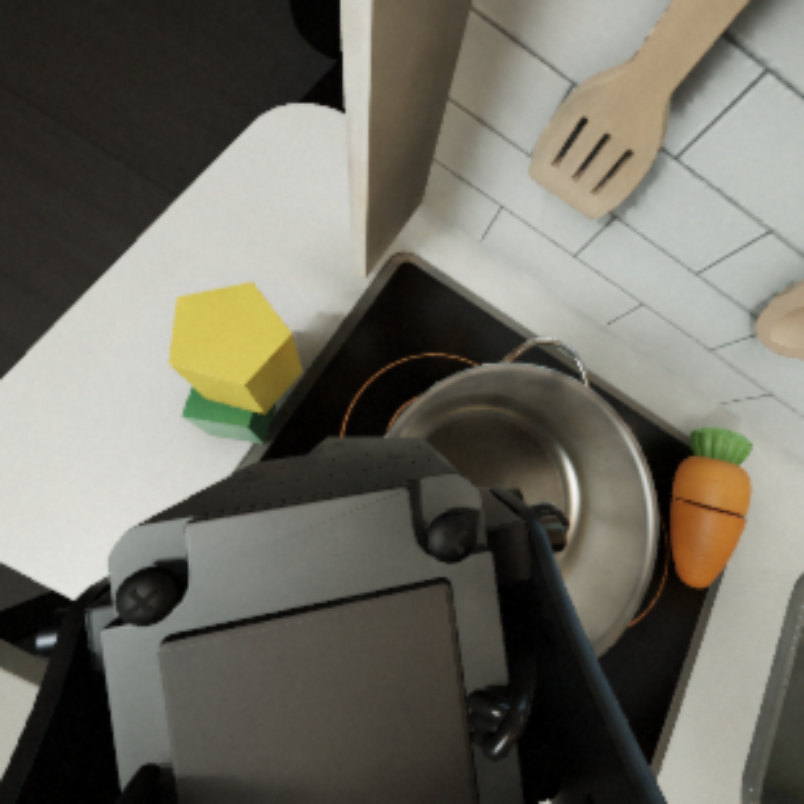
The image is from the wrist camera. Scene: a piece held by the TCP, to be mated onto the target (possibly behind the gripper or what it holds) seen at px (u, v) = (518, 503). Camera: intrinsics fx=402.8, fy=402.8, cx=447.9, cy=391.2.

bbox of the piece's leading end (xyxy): [384, 404, 572, 606]
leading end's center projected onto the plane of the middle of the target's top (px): [472, 499]
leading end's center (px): [482, 501]
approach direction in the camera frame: [-0.22, 0.19, 0.96]
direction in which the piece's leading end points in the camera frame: [-0.20, 0.15, 0.97]
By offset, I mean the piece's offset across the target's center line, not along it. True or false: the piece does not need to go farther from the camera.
False
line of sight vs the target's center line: 23 degrees
